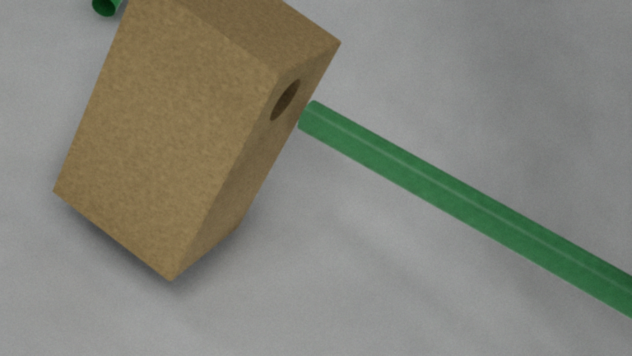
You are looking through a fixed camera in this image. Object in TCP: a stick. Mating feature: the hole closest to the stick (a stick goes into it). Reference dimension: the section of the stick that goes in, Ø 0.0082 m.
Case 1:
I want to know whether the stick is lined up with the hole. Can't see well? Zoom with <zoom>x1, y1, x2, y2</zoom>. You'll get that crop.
<zoom>260, 20, 450, 210</zoom>
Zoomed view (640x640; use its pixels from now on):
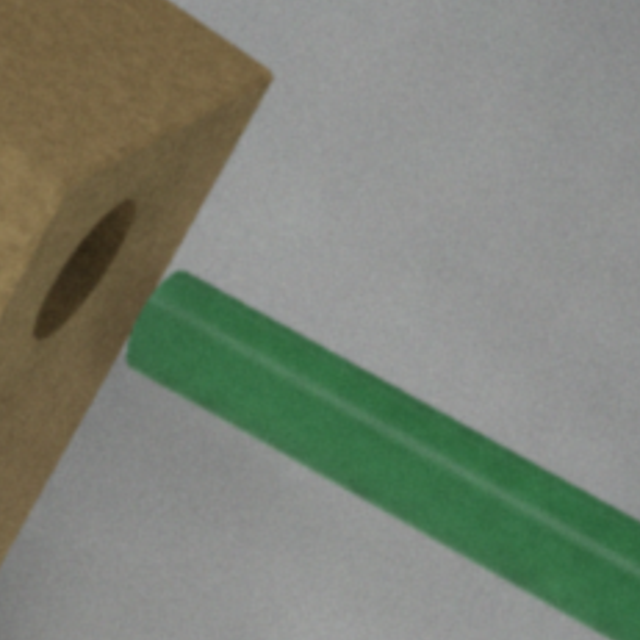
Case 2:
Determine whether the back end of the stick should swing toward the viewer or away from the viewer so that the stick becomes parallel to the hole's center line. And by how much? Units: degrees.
9 degrees away
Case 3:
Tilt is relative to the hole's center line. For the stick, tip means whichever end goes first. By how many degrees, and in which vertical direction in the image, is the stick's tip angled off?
5° down
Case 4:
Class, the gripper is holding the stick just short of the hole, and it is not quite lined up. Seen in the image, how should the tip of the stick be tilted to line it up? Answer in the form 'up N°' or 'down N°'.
up 5°
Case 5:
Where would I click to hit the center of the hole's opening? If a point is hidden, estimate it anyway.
x=84, y=269
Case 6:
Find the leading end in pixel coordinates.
x=158, y=320
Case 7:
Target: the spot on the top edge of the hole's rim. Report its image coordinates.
x=134, y=199
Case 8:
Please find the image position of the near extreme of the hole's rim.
x=68, y=258
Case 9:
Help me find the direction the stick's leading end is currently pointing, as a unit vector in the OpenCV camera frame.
[-0.82, -0.49, 0.30]
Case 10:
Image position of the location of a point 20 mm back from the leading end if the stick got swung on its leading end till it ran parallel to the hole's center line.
x=386, y=481
